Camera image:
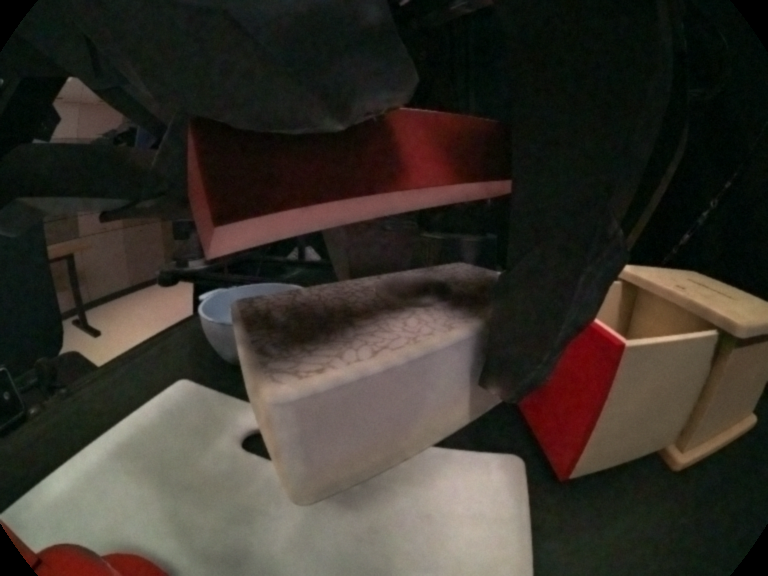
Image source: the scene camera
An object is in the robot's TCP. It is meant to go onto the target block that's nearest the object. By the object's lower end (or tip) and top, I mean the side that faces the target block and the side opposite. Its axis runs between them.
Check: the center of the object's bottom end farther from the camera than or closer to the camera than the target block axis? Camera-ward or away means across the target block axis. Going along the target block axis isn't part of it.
closer
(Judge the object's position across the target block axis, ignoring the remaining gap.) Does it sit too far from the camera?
No.
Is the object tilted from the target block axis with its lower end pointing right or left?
right
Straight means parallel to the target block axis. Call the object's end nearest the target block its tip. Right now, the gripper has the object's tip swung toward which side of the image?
Right
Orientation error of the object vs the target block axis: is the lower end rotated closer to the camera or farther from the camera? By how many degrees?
closer, 6°
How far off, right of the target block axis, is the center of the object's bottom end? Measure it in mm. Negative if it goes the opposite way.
2.8
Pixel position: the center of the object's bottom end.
(432, 199)
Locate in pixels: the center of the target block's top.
(414, 283)
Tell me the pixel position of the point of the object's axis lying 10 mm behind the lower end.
(417, 147)
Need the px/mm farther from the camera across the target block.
1.3
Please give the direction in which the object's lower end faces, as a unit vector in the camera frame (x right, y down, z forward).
[0.26, 0.96, 0.14]
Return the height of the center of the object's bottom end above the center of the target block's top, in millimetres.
16.9 mm
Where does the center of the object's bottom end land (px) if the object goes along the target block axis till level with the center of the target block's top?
(428, 291)
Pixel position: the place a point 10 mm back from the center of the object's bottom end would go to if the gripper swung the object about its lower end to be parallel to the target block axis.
(434, 144)
